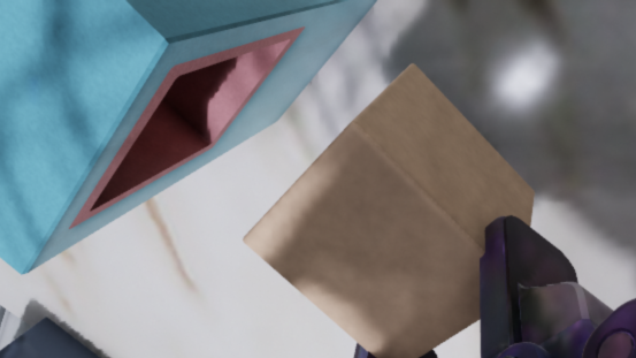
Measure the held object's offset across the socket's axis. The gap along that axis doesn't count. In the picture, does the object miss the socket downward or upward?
It misses upward in the picture.
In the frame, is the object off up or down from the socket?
up
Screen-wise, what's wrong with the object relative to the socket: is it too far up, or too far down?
It's too far up on the screen.
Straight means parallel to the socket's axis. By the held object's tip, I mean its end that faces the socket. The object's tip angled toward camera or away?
toward
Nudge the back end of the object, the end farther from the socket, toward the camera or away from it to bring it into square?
Toward the camera
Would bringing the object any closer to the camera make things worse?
Yes
